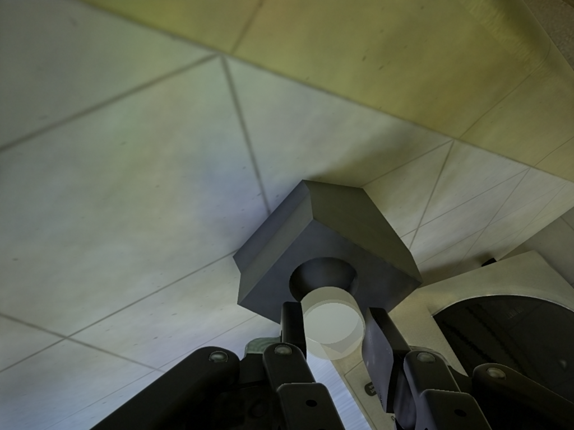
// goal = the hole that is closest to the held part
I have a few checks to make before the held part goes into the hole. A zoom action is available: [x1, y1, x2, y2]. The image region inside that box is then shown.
[230, 220, 390, 380]
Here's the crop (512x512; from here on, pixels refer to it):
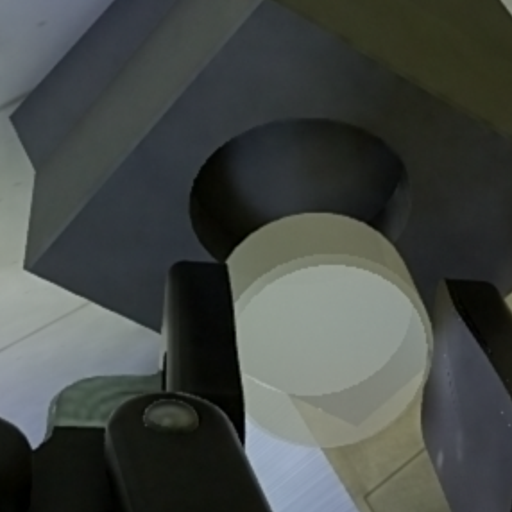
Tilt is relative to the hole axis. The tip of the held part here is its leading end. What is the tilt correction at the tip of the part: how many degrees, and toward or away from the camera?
18° toward the camera
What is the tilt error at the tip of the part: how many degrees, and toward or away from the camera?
18° away from the camera
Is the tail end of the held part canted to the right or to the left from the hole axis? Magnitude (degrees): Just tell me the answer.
right, 4°
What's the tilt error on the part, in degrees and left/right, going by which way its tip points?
4° left
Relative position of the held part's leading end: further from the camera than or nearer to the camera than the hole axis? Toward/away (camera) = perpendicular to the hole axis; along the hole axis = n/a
further
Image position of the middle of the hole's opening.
(300, 205)
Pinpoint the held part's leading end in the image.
(312, 305)
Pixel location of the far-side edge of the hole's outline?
(310, 284)
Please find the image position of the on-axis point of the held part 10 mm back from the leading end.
(323, 344)
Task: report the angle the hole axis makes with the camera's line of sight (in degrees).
43°
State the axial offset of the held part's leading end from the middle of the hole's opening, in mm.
7.7 mm
